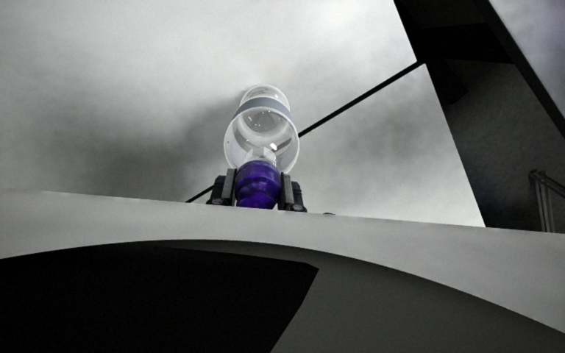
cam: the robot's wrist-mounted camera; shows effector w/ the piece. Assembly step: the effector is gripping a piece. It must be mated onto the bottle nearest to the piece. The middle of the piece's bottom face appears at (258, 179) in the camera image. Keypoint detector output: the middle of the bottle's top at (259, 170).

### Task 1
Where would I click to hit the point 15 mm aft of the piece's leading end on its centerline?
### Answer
(257, 192)

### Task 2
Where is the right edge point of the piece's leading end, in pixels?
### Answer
(281, 180)

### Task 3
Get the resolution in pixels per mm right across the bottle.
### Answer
1.3

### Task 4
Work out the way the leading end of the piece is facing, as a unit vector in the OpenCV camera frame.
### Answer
[-0.03, -0.60, 0.80]

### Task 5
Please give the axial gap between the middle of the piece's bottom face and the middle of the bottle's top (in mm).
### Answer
25

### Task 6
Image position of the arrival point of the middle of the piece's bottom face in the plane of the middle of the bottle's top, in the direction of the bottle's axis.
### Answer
(259, 165)

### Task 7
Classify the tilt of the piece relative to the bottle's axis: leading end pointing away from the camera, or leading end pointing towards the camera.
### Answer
Towards

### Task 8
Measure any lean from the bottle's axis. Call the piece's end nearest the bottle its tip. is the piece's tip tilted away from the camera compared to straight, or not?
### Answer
no

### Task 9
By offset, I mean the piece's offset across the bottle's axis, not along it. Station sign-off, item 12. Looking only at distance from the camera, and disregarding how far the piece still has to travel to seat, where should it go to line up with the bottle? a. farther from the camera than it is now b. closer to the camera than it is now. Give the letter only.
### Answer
a

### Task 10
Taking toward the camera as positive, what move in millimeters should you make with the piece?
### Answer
-4 mm
